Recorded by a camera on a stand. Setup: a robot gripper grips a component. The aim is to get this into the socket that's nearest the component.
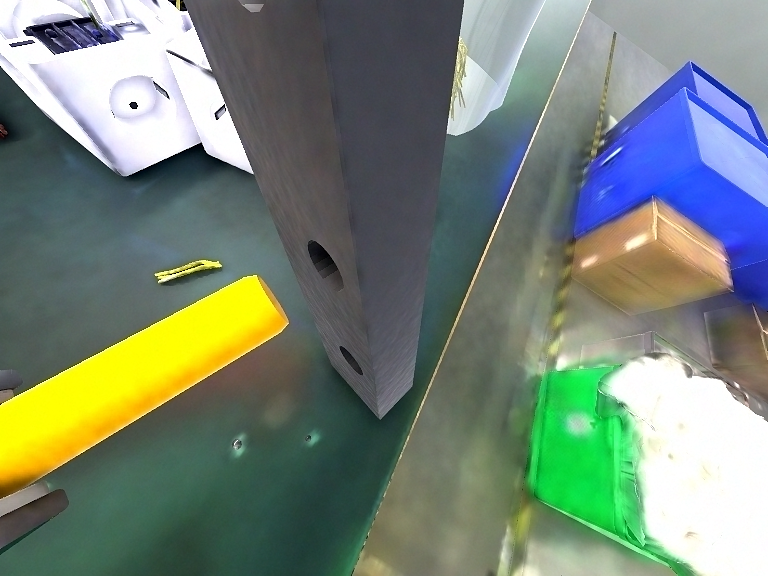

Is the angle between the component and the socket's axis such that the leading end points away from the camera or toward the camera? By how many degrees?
12° toward

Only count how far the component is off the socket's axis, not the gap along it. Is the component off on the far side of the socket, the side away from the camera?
No

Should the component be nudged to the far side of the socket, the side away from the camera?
Yes
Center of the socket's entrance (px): (325, 267)
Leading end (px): (273, 299)
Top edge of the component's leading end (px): (256, 273)
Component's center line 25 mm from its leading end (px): (177, 353)
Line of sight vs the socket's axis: 72°
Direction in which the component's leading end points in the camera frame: [0.82, -0.51, 0.27]
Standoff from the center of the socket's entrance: 0.018 m
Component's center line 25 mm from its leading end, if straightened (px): (170, 360)
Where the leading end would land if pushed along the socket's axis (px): (328, 266)
